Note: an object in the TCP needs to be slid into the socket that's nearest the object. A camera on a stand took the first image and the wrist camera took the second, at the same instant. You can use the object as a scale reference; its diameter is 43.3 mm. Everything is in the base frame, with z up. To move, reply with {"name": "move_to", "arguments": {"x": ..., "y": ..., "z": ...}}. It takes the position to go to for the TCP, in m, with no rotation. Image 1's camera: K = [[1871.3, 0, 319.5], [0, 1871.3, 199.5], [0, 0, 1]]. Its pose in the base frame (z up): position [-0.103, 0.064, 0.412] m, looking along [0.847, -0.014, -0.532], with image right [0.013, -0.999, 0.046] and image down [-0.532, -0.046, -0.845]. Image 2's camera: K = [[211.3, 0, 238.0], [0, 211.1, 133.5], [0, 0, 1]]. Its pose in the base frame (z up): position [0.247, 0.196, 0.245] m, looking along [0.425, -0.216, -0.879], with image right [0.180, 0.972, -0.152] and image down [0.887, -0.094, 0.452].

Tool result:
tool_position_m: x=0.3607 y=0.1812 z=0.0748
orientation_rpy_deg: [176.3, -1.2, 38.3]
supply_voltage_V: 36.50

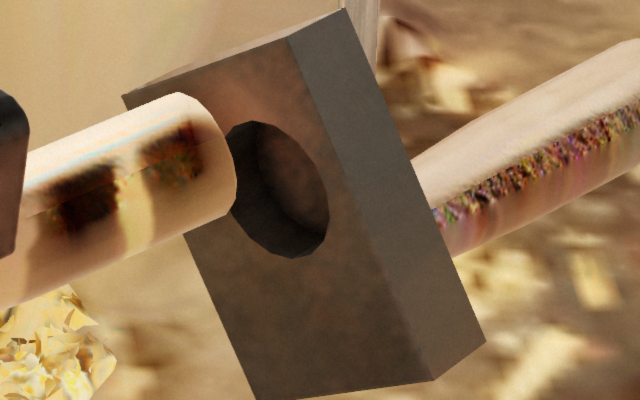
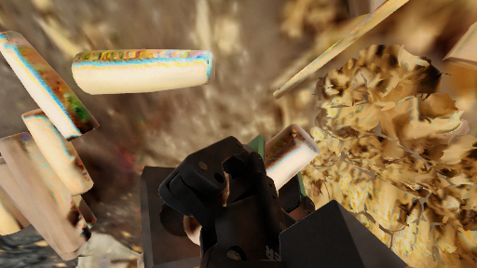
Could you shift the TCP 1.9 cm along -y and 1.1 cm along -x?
{"name": "move_to", "arguments": {"x": 0.3497, "y": 0.1622, "z": 0.0748}}

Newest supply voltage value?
36.50 V
